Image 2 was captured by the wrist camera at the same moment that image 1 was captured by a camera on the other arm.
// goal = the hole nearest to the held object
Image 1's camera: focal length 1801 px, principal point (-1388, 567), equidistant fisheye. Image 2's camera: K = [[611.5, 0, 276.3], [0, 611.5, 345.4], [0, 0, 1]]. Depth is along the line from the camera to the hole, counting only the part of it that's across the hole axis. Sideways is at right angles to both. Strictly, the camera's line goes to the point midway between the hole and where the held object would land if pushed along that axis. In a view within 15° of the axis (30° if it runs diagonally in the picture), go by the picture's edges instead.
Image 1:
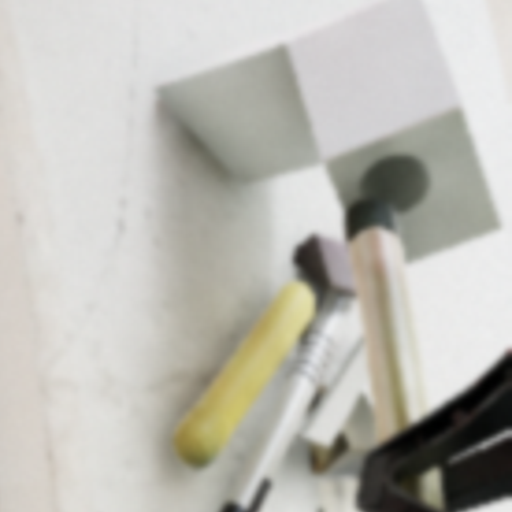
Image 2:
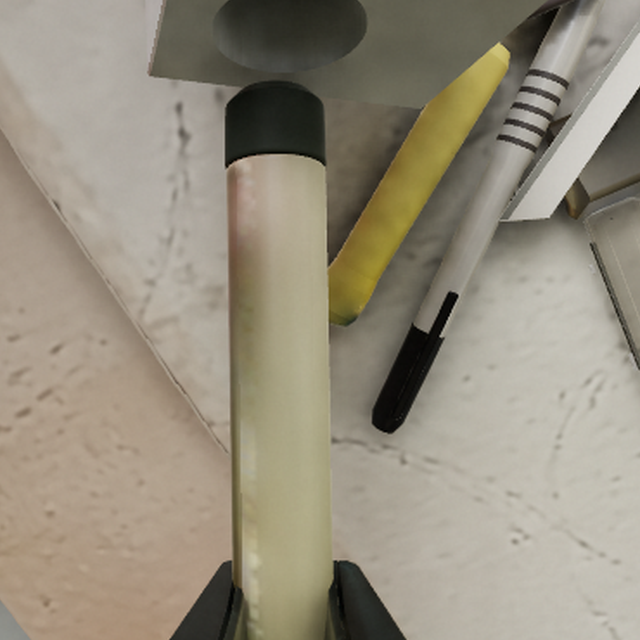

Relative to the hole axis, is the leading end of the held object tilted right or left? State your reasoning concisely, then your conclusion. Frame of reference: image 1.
Leading end at (367, 212)
50 mm back along its center line: (397, 380)
If it were straight, that would be at (409, 377)
The difference has a component of 12.0 px left
At about 3.79 px/mm, that's 12.0 / 3.79 = 3.2 mm
Its back end leans asin(3.2 / 50) = 4° that way, so its leading end points right
=> Right

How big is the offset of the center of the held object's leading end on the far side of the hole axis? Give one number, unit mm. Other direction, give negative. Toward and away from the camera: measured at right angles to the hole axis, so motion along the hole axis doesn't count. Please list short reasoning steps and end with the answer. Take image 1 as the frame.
Image 1: leading end at (367, 212), hole at (394, 185)
Image 2: leading end at (274, 96), hole at (289, 32)
Let g be the gap along the axis, d the offset away from image 1's camera, and s the offset to the right in image 1
s ≈ -9.5 mm
In image 1 it looks 4.0 mm out along the axis: 0.76 g + 0.65 d + 0.01 s = 4.0
In image 2 it looks -2.6 mm across the axis (right is positive): 0.91 d + 0.42 s = -2.6
Solving: g = 4.1 mm, d = 1.5 mm
=> 1.5
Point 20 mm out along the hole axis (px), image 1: (412, 248)
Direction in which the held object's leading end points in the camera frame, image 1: [0.38, -0.86, 0.35]
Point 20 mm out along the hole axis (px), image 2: (295, 176)
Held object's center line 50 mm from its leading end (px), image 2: (280, 431)
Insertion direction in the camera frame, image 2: [-0.04, -1.00, 0.08]
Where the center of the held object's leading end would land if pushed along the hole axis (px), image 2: (273, 69)
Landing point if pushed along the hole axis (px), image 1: (363, 199)

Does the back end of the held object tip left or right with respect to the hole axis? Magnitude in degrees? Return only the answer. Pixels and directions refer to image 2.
Left, 1°
